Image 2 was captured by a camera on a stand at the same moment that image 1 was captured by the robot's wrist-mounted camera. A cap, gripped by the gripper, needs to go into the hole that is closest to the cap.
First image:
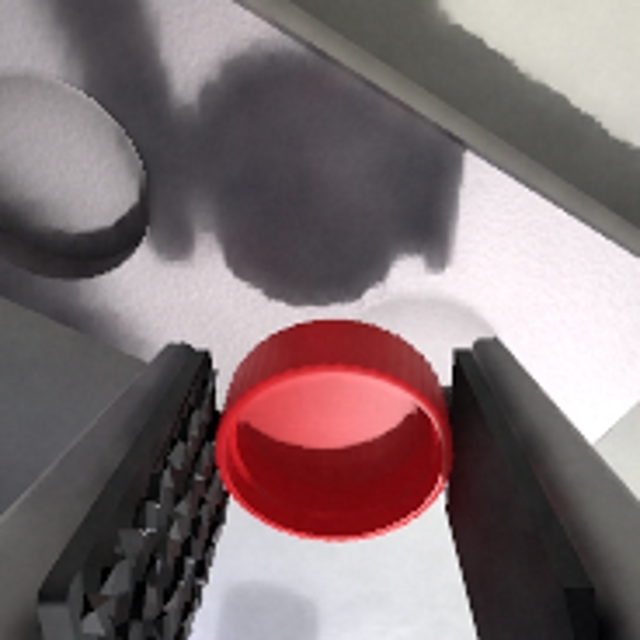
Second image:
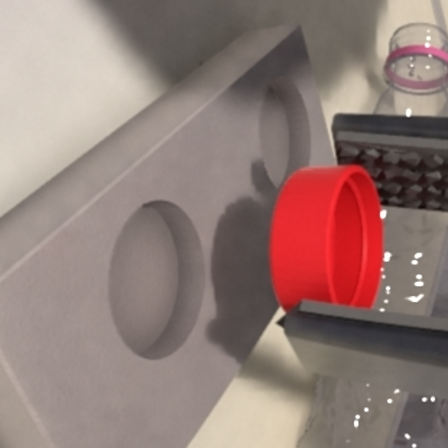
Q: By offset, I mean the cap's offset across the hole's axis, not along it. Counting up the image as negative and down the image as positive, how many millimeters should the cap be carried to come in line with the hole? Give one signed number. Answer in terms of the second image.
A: +7.5 mm

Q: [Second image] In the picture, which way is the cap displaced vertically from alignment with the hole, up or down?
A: Up

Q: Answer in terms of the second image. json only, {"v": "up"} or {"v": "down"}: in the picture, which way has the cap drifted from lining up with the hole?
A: {"v": "up"}

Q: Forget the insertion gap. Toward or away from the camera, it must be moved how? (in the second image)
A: Toward the camera

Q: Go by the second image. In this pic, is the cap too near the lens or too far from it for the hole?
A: Too far

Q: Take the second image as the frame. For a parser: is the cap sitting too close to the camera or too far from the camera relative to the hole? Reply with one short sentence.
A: It is too far from the camera.
